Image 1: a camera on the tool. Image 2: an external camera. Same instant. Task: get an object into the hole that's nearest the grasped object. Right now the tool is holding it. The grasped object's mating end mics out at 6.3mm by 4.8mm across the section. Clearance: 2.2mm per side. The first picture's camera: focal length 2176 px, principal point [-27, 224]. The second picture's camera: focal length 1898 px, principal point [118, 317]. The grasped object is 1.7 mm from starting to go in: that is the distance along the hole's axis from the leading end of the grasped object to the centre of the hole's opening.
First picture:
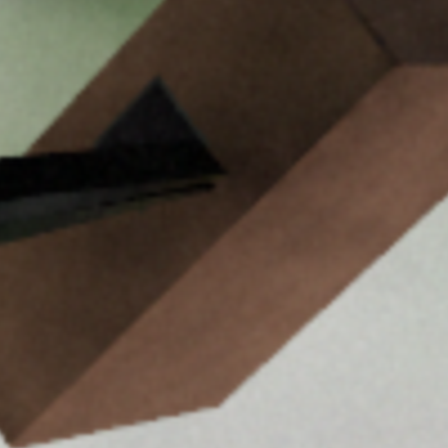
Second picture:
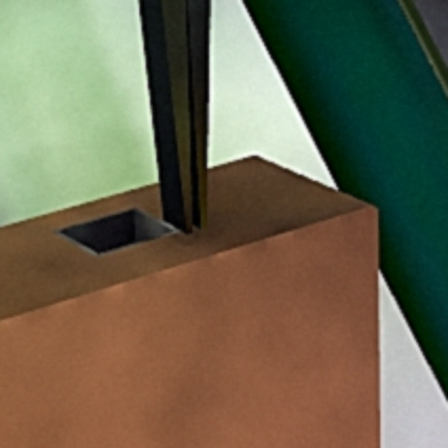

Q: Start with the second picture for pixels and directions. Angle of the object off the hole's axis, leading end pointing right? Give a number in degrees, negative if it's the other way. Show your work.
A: Leading end at [184, 224]
20 mm back along its center line: [177, 62]
If it were straight, that would be at [175, 59]
The difference has a component of 1.1 px right
At about 8.98 px/mm, that's 1.1 / 8.98 = 0.1 mm
Its tail end leans asin(0.1 / 20) = 0° that way
So: 0

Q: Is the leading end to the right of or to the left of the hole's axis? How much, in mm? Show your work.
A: Leading end at [184, 224], hole at [116, 231]
Gap along the axis ≈ 1.7 mm
Pushed straight in, it lands at [185, 237]
Its miss has a component of 68.5 px right
Scale that way ≈ 8.53 px/mm
Offset = 68.5 / 8.53 = 8.0 mm
So: Right, 8.0 mm

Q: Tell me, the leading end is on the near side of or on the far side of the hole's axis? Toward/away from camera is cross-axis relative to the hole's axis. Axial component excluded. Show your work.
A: The second picture: leading end at [184, 224], hole at [116, 231]
The first picture: leading end at [206, 165], hole at [149, 144]
Let g be the gap along the axis, d the offset away from the second picture's camera, and s the offset to the right in the second picture
s ≈ 8.0 mm
In the second picture it looks 0.2 mm out along the axis: 0.93 g + 0.37 d - 0.01 s = 0.2
In the first picture it looks 2.5 mm across the axis (down is positive): -0.99 d - 0.12 s = 2.5
Solving: g = 1.7 mm, d = -3.5 mm
So: Near side

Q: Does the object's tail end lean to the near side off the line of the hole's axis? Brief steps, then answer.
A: If it were straight, the object would be seen about 68° from end-on
It's seen about 64° from end-on
Its tail end leans 68 - 64 = 4° to the near side, so its leading end points to the far side
So: Yes
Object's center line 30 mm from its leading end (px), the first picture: [37, 195]
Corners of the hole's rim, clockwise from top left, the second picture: [58, 231], [133, 209], [175, 230], [98, 253]
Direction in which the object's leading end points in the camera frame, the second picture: [0.06, 0.88, 0.47]
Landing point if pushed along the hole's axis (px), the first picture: [215, 164]

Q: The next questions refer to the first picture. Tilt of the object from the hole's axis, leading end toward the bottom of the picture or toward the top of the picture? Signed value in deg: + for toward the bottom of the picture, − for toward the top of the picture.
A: -4

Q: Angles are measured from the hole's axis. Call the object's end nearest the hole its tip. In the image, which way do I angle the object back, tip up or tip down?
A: Tip down
